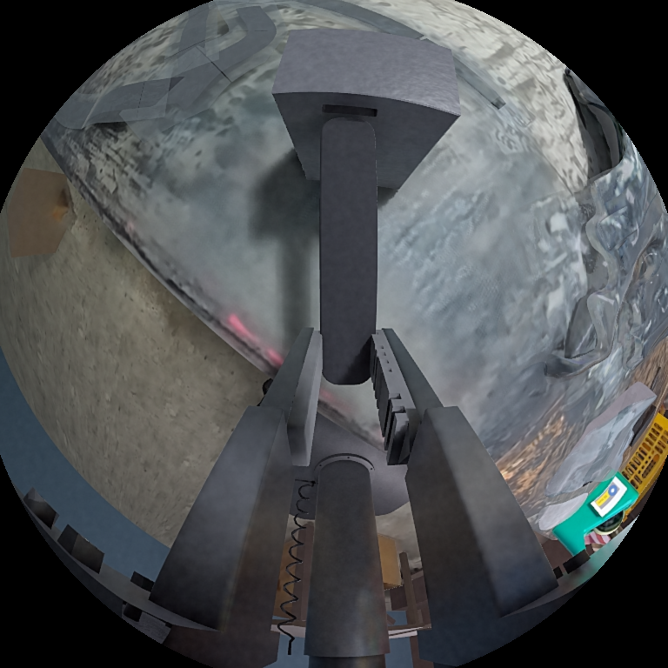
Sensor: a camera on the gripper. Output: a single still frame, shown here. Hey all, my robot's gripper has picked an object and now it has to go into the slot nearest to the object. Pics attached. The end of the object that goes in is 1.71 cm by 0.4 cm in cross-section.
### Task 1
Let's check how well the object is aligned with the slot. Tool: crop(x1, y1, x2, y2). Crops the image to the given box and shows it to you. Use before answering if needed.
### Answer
crop(280, 70, 500, 290)
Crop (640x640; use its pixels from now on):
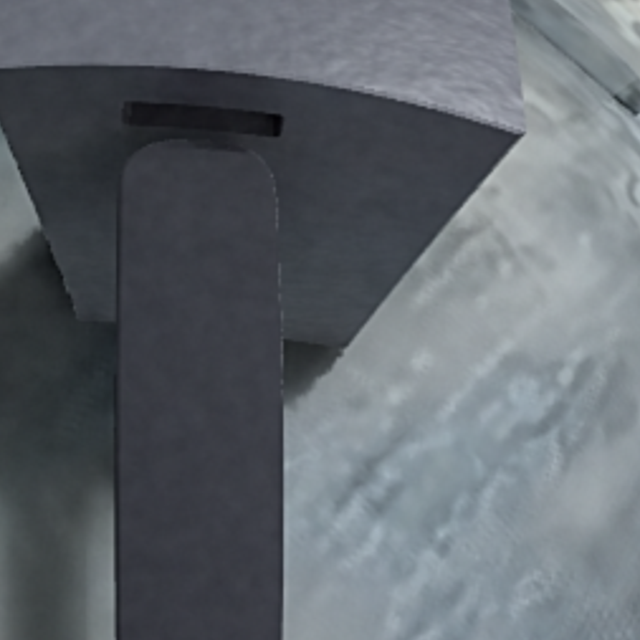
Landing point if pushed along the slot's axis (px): (198, 126)
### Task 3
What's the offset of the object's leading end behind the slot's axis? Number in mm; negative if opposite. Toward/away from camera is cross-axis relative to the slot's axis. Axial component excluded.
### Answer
+1.9
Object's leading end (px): (196, 147)
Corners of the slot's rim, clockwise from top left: (118, 101), (286, 115), (280, 138), (121, 124)
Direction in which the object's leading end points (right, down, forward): [0.00, -0.97, -0.25]
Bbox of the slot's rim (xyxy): [118, 101, 286, 138]
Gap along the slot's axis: 3.4 mm
